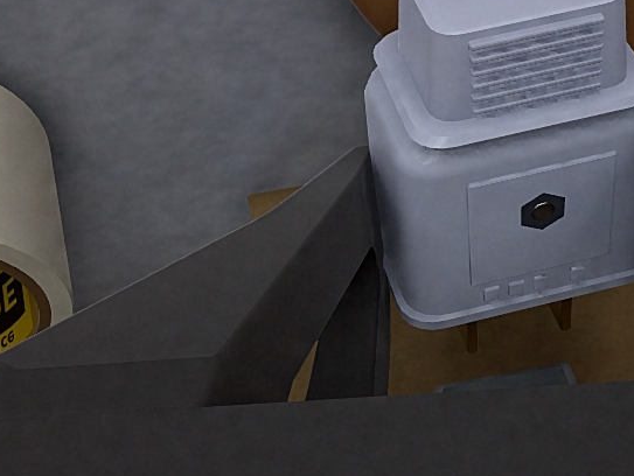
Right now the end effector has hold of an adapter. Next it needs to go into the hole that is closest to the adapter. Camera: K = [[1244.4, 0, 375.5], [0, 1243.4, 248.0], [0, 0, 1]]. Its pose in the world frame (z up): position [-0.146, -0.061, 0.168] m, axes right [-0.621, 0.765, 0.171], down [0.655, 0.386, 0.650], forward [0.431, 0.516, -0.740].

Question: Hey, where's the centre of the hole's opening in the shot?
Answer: (510, 401)
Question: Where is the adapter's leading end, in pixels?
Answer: (512, 326)
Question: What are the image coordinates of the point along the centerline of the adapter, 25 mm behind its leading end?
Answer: (511, 186)
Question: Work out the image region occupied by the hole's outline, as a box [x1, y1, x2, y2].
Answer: [441, 365, 581, 438]
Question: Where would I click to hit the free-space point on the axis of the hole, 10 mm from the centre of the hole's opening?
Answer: (511, 352)
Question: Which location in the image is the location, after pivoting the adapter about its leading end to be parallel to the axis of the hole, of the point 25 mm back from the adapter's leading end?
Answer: (513, 183)
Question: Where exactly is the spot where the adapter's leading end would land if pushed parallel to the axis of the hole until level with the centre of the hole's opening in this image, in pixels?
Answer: (512, 384)
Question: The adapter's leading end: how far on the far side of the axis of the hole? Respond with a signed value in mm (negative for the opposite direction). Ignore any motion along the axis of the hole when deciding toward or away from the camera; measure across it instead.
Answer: 3.2
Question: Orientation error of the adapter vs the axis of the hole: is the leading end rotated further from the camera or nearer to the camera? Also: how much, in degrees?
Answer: further, 1°
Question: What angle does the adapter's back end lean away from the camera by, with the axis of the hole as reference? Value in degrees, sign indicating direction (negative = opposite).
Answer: -1
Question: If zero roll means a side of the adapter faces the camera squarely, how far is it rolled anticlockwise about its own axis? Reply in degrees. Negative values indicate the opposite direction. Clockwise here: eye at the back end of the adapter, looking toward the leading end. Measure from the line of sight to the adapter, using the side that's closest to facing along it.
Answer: 18
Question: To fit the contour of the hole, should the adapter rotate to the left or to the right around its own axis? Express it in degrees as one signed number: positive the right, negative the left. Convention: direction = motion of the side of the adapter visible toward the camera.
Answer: -4
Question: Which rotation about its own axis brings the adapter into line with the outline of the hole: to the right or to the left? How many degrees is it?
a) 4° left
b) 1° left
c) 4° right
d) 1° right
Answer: a
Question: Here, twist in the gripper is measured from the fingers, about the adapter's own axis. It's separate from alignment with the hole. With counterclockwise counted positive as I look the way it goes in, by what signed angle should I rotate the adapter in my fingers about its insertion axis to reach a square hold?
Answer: -16°
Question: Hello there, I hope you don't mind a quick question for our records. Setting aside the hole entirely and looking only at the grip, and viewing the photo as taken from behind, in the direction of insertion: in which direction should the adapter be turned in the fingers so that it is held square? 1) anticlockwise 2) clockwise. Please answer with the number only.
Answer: 2
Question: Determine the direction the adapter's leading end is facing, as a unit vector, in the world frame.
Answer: [0.72, 0.70, -0.02]
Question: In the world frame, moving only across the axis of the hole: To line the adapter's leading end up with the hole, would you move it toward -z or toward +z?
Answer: +z
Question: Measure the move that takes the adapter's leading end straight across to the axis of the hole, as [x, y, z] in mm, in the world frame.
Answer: [0.7, -0.8, 3.0]
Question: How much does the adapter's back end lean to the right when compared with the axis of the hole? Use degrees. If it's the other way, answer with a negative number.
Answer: -1
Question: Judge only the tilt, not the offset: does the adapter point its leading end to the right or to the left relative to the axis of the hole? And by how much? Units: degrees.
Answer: right, 1°
